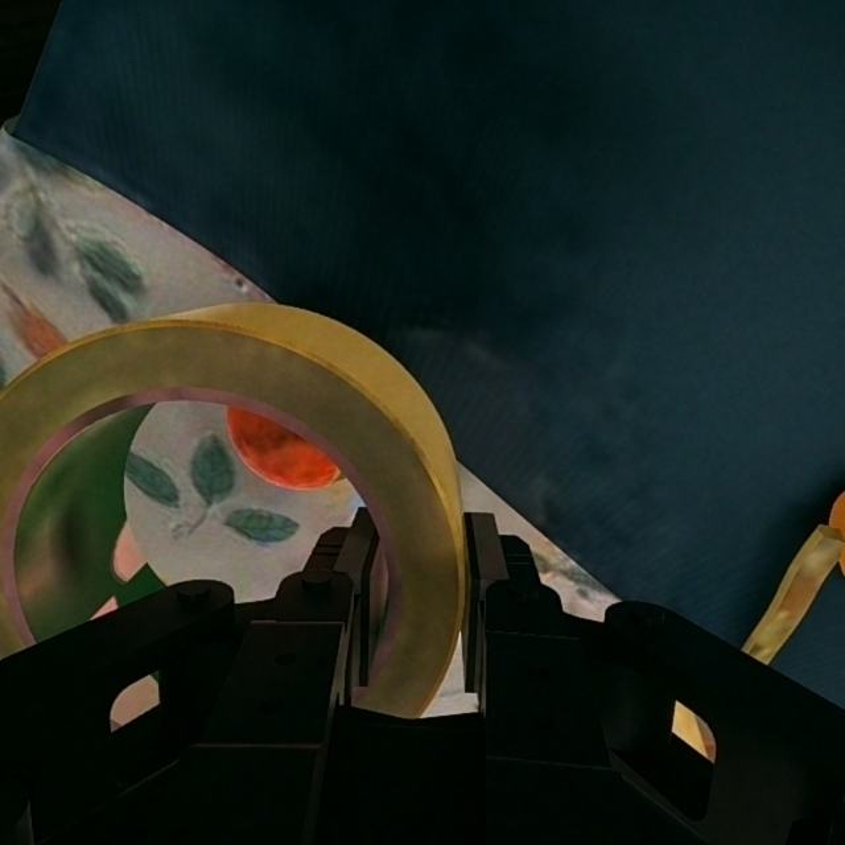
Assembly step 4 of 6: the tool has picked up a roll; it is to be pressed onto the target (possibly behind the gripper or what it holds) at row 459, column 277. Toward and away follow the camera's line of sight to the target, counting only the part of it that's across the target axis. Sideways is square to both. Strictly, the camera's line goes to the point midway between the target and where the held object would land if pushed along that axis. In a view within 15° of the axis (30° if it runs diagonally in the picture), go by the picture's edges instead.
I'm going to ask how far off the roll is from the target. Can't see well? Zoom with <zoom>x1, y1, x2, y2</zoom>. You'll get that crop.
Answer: <zoom>30, 230, 550, 750</zoom>
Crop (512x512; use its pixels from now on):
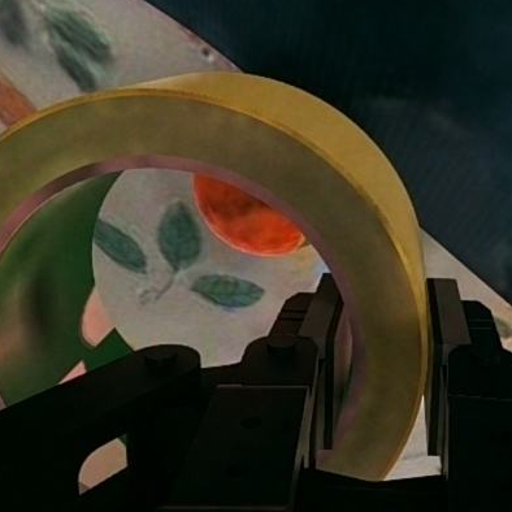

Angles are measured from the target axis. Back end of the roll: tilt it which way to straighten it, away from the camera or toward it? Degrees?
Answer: Away from the camera, 24°

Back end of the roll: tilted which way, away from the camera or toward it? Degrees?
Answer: Toward the camera, 24°

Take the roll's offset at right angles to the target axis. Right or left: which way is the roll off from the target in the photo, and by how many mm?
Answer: Right, 2.7 mm

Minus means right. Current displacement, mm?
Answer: -2.7 mm

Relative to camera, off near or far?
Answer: Near

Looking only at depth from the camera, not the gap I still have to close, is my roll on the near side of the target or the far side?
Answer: It's on the near side.

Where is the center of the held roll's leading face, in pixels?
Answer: (229, 268)

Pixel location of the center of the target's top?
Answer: (242, 226)

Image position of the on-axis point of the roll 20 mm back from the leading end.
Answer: (207, 297)

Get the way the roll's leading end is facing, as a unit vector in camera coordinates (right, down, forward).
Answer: [0.04, -0.23, 0.97]

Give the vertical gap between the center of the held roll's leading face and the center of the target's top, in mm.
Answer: 24.1

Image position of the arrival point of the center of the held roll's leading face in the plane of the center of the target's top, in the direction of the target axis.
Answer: (261, 213)

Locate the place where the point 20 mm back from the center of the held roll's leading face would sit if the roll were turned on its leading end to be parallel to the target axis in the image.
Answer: (197, 323)
